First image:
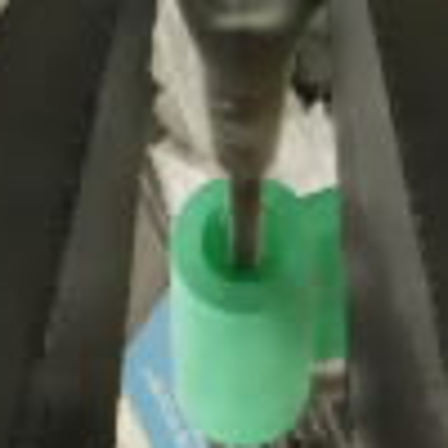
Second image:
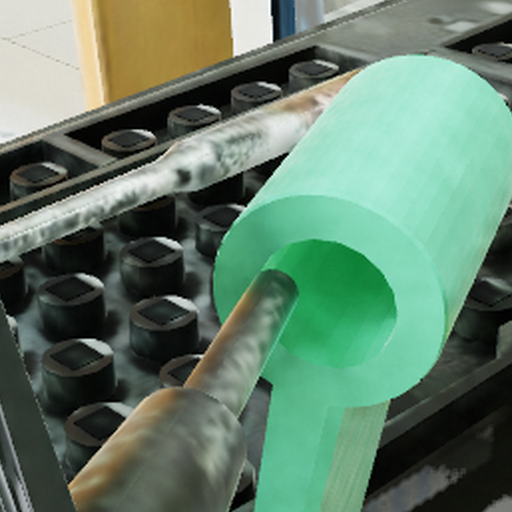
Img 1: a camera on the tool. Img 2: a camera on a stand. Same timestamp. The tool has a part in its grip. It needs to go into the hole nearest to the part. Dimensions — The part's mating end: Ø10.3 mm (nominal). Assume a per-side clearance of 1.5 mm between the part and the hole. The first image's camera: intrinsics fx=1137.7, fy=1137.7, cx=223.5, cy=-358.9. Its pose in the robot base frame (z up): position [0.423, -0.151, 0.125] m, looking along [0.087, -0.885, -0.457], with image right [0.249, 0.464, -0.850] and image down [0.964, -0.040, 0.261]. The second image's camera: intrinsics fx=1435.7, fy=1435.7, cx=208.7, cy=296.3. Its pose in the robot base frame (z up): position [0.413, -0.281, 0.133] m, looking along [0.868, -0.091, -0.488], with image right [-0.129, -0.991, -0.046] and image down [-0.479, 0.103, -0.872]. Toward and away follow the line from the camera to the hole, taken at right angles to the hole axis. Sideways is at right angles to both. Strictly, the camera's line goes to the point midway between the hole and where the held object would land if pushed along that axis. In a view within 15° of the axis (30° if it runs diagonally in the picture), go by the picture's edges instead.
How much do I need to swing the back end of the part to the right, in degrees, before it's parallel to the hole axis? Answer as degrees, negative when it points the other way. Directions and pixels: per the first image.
+1
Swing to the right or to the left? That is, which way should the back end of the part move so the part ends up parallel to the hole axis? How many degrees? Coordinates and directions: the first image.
right, 1°
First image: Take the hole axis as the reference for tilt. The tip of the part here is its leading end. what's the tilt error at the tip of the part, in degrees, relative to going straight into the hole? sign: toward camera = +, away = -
+3°
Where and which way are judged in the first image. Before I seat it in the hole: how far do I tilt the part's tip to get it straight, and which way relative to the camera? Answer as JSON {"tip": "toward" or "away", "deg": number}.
{"tip": "away", "deg": 3}
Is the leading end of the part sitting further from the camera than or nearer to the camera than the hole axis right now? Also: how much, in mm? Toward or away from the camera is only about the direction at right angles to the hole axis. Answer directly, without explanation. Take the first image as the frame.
nearer, 4.5 mm
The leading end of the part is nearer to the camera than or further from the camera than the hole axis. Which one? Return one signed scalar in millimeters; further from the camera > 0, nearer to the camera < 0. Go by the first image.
-4.5
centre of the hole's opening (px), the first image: (244, 239)
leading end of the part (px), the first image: (244, 257)
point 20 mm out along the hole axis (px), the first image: (246, 153)
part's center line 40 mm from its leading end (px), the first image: (245, 57)
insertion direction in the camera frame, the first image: [0.00, 0.87, 0.50]
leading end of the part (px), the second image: (275, 290)
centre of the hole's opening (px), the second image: (325, 305)
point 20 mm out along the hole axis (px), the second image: (251, 424)
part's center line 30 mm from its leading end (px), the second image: (158, 493)
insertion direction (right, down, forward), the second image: [0.36, -0.47, 0.81]
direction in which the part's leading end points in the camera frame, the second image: [0.32, -0.49, 0.81]
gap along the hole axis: 2.9 mm
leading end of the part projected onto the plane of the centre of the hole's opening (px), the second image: (285, 275)
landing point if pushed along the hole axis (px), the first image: (244, 269)
